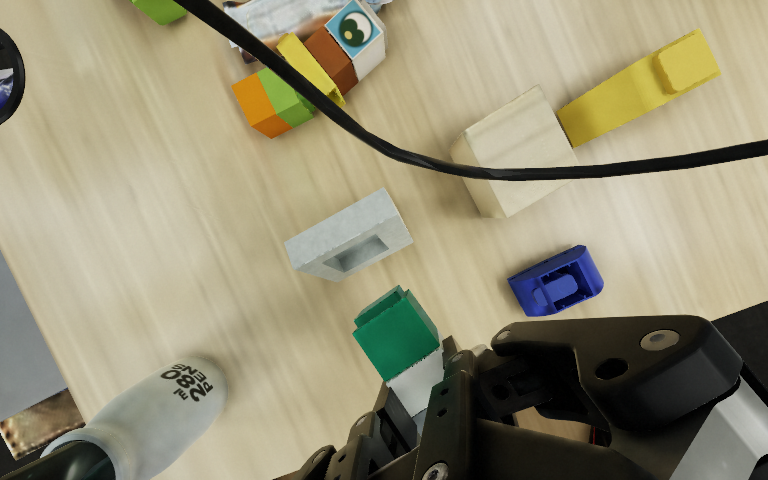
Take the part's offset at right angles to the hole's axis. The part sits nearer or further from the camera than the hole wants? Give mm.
Nearer, 14.0 mm.
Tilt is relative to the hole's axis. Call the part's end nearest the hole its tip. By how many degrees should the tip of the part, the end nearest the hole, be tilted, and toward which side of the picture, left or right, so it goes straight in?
11° to the right
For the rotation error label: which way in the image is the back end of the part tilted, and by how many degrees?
Right, 11°
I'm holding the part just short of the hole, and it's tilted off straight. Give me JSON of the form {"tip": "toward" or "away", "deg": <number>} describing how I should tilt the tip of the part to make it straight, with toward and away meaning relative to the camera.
{"tip": "away", "deg": 14}
